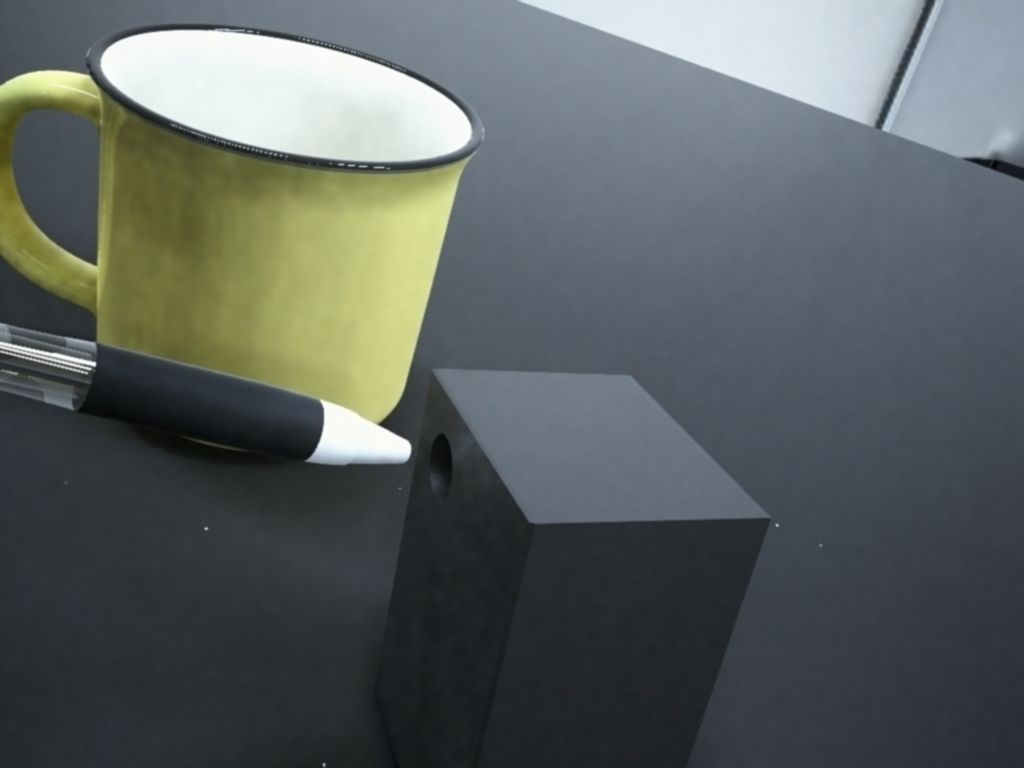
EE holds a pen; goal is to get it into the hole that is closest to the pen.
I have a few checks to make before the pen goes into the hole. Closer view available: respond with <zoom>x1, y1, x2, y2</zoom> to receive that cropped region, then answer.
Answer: <zoom>180, 290, 520, 630</zoom>
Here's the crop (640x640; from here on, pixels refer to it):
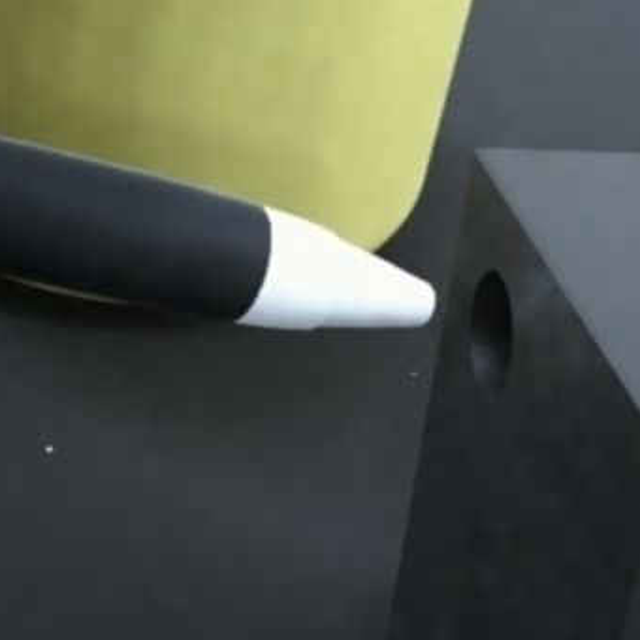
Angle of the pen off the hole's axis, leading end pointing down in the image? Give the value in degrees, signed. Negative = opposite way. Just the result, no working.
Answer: 11
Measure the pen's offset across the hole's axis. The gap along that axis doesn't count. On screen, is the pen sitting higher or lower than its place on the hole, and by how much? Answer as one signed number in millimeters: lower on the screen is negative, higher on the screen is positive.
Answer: +2.6 mm
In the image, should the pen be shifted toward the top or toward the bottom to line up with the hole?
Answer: Toward the bottom
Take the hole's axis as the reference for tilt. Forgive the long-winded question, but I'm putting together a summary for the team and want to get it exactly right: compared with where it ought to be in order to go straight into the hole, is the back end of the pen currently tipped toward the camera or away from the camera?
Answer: Toward
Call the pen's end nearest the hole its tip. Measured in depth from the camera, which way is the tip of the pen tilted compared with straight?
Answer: Away from the camera
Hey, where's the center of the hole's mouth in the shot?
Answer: (490, 334)
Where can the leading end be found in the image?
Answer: (425, 305)
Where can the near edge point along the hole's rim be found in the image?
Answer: (512, 334)
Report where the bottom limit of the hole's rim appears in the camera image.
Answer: (490, 400)
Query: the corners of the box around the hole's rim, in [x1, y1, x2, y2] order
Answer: [470, 269, 512, 399]
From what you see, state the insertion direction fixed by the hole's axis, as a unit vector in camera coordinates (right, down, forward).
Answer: [0.92, 0.03, 0.39]
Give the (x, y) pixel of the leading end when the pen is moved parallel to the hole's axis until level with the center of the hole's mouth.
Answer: (493, 306)
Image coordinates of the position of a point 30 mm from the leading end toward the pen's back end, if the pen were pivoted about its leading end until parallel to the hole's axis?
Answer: (86, 304)
